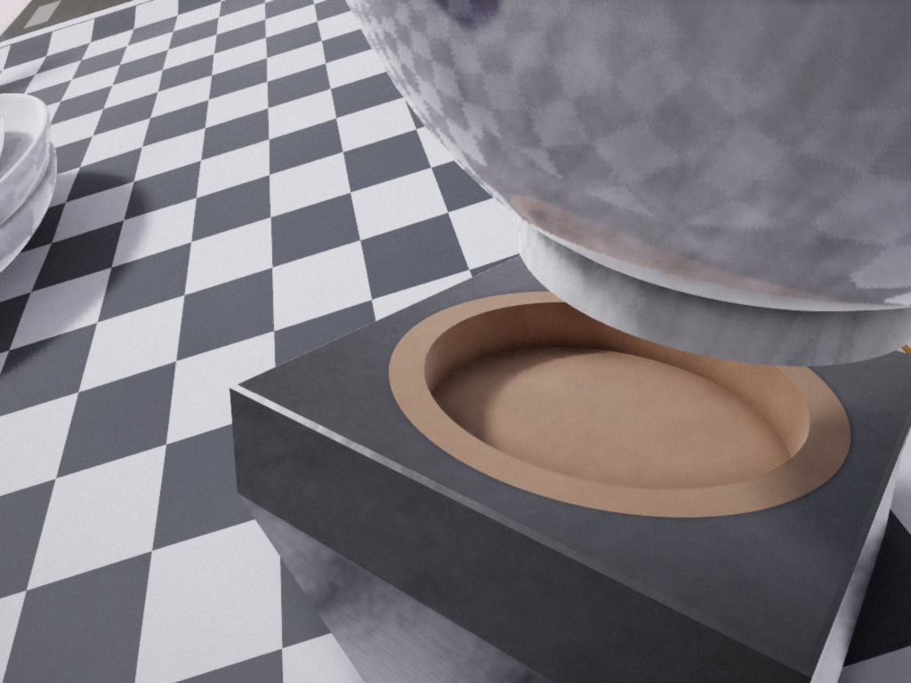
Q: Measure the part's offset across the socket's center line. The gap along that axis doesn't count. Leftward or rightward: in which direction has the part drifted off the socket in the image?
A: Rightward

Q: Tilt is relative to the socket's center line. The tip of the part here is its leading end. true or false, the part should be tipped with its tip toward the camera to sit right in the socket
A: true

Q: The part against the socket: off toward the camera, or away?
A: toward the camera

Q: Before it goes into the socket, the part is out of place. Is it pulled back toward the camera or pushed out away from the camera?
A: Pulled back

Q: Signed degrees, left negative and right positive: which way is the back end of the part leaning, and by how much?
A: +1.9°

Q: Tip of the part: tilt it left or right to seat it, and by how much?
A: Right by 1.9°
